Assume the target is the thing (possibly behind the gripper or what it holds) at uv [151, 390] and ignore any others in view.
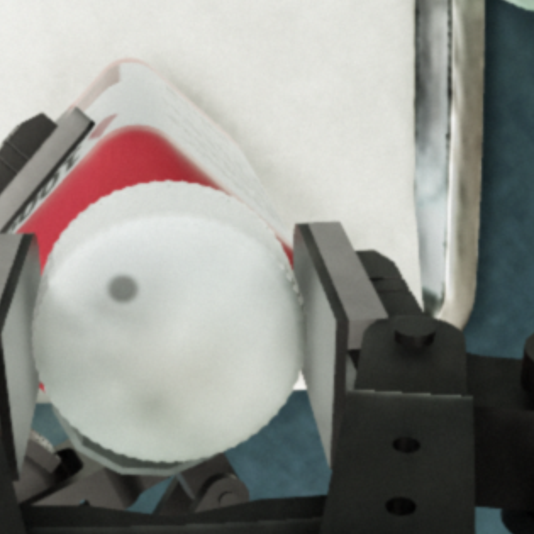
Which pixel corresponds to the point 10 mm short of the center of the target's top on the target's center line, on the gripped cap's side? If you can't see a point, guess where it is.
[152, 416]

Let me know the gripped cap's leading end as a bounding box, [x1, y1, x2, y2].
[40, 179, 293, 412]

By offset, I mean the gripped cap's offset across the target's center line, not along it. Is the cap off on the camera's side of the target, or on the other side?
the camera's side

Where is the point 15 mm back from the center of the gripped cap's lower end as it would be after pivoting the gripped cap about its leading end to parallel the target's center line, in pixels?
[171, 338]

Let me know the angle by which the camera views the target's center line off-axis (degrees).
26 degrees

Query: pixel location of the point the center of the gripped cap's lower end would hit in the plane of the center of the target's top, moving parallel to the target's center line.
[165, 289]

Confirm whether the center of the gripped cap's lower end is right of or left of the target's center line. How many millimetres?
Right, 3.9 mm

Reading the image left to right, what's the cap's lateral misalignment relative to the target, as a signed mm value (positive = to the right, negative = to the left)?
+3.9 mm

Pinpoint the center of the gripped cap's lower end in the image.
[167, 301]

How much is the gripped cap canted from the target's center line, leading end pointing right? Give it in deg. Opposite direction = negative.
1

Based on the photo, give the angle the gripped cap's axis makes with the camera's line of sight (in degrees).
22 degrees

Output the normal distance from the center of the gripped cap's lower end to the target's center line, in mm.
18.7 mm
